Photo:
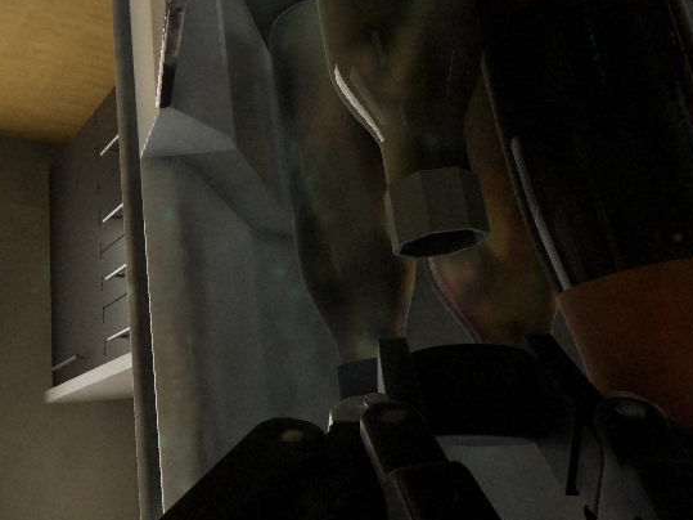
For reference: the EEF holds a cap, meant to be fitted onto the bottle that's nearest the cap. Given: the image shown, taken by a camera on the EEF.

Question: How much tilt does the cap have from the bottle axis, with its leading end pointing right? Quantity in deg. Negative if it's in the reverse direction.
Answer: 9

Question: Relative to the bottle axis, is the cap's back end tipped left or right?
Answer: Left

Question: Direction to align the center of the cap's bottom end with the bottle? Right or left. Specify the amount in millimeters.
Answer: 1.6 mm left

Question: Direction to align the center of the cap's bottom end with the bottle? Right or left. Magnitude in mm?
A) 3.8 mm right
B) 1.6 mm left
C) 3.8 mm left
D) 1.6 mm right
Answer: B

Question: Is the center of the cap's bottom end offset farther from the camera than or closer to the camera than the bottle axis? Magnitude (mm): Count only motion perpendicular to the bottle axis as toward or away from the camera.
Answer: 3.7 mm closer

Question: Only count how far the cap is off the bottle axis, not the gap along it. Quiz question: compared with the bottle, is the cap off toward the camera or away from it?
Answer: Toward it

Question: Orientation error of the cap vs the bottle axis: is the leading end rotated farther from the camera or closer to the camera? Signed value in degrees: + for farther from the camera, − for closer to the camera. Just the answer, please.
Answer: 7

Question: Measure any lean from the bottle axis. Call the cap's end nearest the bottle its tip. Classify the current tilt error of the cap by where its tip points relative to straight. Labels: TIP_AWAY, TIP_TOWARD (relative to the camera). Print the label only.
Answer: TIP_AWAY
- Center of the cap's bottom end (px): x=469, y=356
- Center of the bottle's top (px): x=440, y=244
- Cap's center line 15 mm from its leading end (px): x=472, y=419
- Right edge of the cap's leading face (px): x=536, y=355
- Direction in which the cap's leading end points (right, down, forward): [0.03, -0.94, 0.34]

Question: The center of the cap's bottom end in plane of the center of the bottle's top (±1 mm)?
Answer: No
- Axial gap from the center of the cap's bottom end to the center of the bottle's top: 30.0 mm
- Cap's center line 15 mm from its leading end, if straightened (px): x=482, y=419
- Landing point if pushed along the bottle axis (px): x=445, y=240
